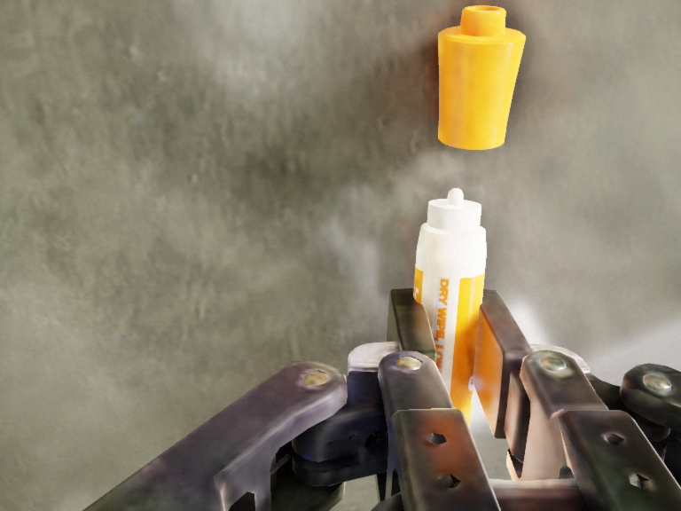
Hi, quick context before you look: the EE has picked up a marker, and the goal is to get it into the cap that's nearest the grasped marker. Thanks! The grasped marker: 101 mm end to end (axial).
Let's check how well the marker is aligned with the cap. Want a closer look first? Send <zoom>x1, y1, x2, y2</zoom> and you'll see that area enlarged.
<zoom>270, 70, 590, 390</zoom>
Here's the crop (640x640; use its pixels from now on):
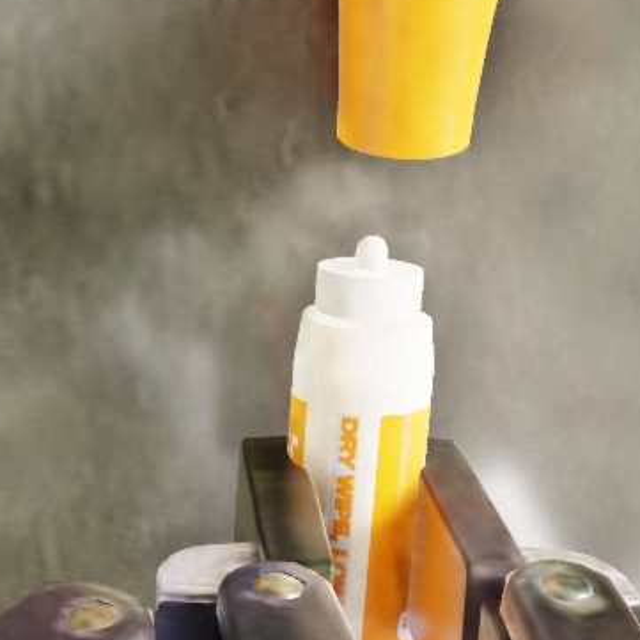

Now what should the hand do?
Tilt the marker's rear end 13.3 deg away from the camera, pivoting on its leading end. Shift the marker 2.3 mm right and 3.3 mm away from the camera. Then push it straight in.
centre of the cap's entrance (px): (402, 136)
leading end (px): (373, 235)
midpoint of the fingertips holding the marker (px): (339, 502)
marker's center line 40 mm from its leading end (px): (348, 541)
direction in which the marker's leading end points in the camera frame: [0.03, -0.96, -0.29]
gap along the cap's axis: 11.5 mm
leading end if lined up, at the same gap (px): (393, 226)
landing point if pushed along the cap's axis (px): (382, 144)
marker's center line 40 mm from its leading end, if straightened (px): (347, 506)
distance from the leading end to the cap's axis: 4.0 mm
